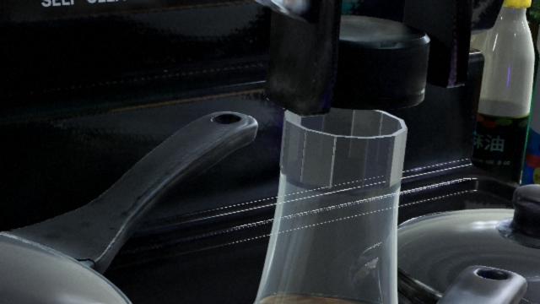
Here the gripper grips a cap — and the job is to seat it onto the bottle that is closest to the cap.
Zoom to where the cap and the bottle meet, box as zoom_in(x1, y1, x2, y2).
zoom_in(240, 0, 450, 210)
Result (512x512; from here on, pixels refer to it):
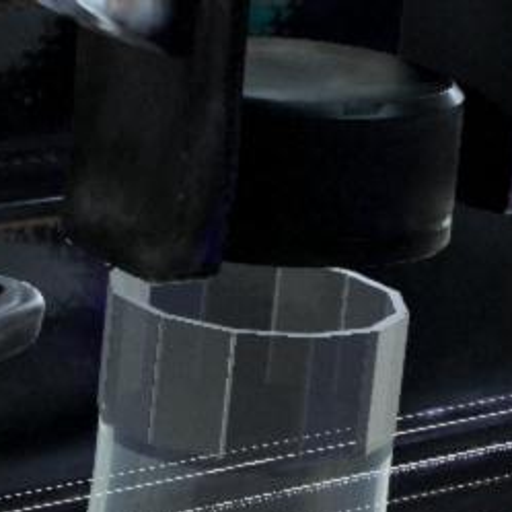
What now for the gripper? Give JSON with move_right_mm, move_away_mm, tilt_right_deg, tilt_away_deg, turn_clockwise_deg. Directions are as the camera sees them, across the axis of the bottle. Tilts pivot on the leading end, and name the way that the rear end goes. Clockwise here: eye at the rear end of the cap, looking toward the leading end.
{"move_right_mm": -0.9, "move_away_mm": -4.4, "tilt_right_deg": 1, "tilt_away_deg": 0, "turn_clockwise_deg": 0}
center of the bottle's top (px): (258, 292)
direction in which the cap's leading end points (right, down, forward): [-0.07, 0.95, 0.29]
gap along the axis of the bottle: 6 mm
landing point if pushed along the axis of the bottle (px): (267, 283)
